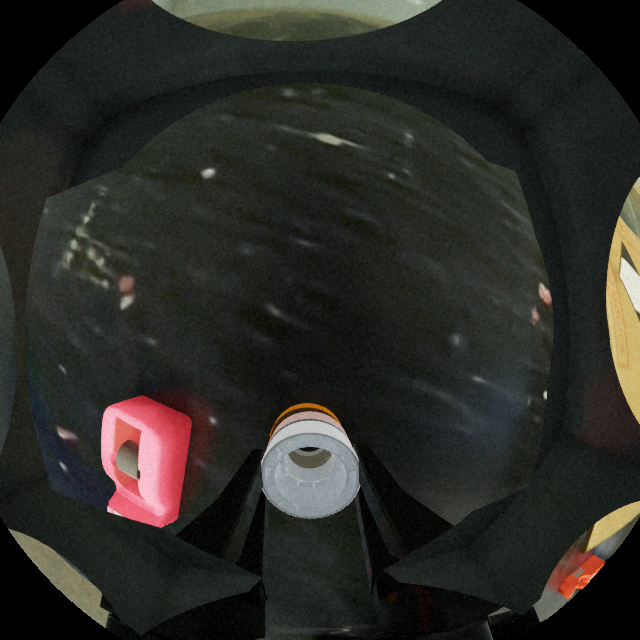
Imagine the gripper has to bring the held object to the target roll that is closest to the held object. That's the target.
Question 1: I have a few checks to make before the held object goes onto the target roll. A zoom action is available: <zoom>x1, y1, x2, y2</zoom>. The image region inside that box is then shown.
<zoom>220, 330, 430, 540</zoom>
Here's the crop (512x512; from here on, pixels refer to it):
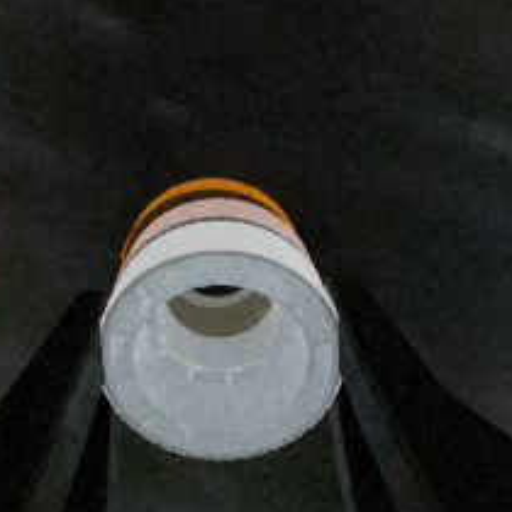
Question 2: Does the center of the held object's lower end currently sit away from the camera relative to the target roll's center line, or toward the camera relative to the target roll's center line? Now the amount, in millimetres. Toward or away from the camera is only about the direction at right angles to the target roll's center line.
toward, 7 mm
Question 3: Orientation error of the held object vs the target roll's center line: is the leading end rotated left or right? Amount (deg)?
0°
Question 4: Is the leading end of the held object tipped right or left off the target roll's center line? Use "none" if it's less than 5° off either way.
none
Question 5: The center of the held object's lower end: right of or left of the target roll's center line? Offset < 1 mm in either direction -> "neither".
neither
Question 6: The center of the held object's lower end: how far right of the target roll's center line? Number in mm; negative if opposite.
0
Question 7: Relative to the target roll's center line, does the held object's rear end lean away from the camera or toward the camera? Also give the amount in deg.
0°
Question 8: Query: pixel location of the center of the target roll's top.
(219, 316)
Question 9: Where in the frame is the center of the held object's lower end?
(220, 321)
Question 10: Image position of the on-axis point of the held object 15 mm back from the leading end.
(220, 357)
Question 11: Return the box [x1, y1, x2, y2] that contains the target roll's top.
[111, 214, 326, 405]
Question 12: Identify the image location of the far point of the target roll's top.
(219, 406)
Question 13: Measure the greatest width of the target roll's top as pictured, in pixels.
215 px
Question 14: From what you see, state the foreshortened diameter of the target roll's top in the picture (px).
190 px
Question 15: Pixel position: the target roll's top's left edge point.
(110, 312)
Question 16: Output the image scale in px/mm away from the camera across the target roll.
4.4
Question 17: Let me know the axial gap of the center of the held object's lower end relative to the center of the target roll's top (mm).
20 mm
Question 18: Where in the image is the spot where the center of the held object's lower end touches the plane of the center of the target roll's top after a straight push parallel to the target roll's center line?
(220, 283)
